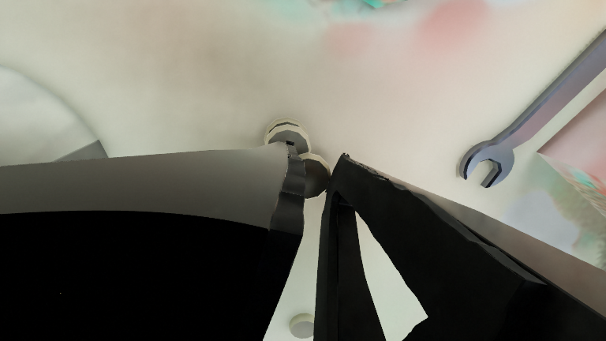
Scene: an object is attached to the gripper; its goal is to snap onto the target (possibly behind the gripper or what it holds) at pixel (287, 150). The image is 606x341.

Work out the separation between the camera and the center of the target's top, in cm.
8.8 cm
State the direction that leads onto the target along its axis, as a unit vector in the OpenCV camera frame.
[-0.06, -0.42, 0.91]
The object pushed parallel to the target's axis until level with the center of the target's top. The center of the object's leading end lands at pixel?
(306, 171)
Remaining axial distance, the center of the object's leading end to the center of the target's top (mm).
2.4 mm
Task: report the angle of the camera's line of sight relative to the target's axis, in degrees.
20.2°
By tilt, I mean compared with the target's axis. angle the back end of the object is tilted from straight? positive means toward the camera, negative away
+5.5°
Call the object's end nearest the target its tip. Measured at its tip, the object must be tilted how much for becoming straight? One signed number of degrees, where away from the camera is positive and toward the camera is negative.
-5.5°
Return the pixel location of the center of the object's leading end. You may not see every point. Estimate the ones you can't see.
(306, 174)
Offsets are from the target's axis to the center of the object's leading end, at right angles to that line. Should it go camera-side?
Yes.
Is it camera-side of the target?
No.
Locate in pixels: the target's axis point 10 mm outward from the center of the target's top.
(288, 161)
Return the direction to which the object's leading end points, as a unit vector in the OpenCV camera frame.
[-0.04, -0.33, 0.94]
